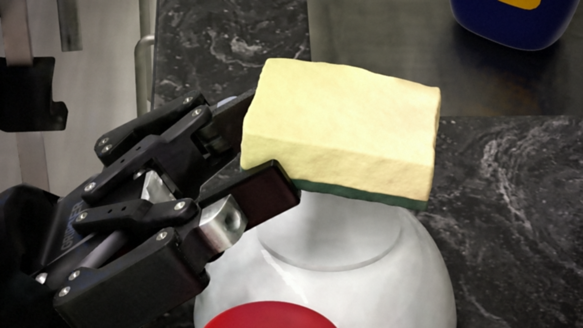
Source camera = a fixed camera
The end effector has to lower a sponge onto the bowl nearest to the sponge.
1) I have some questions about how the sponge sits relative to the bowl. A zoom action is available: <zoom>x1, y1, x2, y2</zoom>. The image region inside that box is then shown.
<zoom>210, 48, 490, 328</zoom>
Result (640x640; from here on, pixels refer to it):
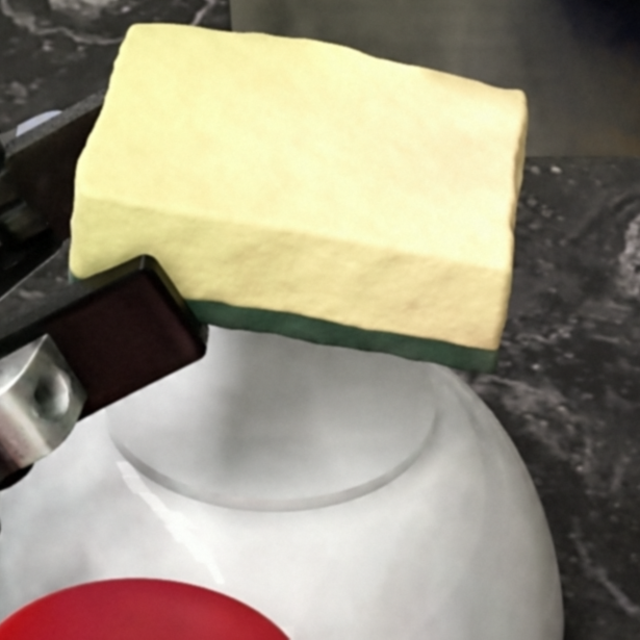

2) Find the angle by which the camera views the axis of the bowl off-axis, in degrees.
53°

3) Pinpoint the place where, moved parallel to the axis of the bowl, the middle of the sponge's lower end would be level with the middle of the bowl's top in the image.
x=292, y=405

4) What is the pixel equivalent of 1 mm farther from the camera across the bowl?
3.2

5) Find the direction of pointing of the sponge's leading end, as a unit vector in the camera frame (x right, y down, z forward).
[-0.13, 0.84, 0.52]

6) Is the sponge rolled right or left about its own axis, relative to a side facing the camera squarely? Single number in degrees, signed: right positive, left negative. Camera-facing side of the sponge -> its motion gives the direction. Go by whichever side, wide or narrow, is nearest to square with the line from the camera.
-1

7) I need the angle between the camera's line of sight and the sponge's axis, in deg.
59°

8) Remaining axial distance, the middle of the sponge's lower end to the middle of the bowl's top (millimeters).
38.1 mm

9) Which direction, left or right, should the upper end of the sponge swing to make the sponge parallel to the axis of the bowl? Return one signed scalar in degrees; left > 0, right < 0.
+7

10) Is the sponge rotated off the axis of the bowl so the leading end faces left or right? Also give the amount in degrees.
Left, 7°

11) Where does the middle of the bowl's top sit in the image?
x=269, y=396

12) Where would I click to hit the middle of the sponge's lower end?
x=297, y=242

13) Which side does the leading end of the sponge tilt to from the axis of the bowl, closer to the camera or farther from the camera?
Closer

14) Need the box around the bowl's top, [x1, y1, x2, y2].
[104, 299, 433, 499]

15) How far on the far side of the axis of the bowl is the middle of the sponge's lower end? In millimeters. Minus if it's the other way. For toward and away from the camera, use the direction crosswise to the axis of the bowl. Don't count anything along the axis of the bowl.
-2.6

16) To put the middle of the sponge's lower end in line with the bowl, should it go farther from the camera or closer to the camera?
Farther

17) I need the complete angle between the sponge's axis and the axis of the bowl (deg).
8°
